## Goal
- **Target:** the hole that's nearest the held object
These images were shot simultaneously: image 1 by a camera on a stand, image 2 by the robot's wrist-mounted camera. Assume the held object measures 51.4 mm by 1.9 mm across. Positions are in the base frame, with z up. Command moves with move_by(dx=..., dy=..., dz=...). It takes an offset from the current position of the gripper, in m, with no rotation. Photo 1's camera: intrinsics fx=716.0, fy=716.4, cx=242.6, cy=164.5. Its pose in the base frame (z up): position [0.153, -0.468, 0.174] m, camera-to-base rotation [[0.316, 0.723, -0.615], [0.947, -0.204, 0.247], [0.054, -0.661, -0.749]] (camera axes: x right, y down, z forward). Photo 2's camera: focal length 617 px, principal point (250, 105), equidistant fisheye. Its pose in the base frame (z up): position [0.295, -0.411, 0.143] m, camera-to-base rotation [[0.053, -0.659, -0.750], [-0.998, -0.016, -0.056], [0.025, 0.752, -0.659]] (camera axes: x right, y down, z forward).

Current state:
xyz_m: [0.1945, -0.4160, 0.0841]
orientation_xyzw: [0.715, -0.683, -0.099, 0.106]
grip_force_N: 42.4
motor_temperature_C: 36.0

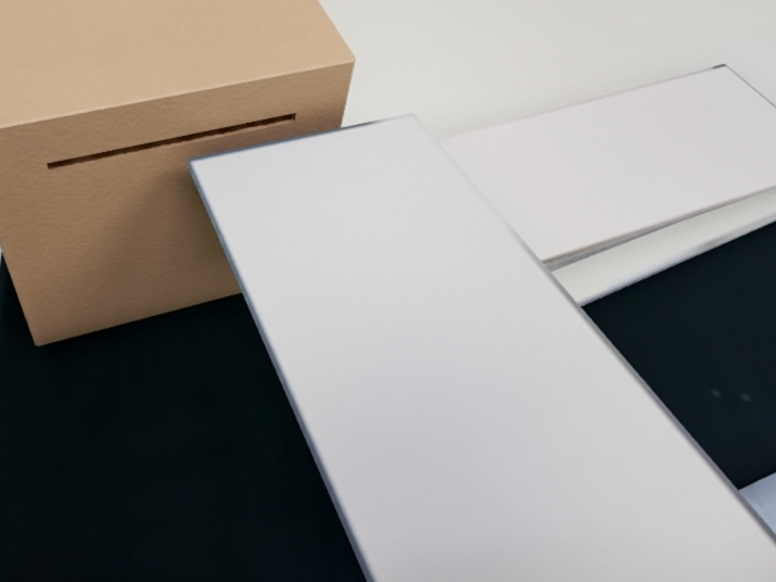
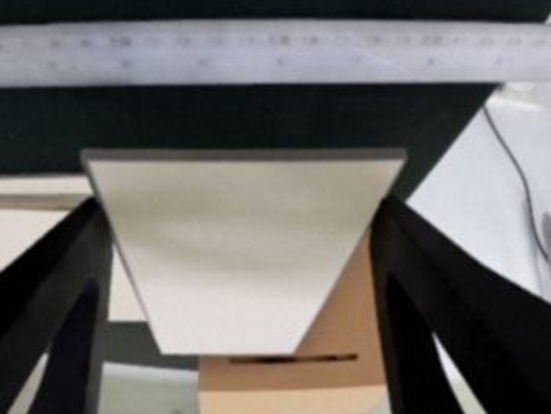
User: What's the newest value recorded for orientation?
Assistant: [0.715, -0.683, -0.099, 0.106]

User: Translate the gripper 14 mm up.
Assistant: move_by(dx=0.0000, dy=0.0000, dz=0.0140)

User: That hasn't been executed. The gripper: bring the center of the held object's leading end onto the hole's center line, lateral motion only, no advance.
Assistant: move_by(dx=0.0000, dy=-0.0267, dz=0.0020)
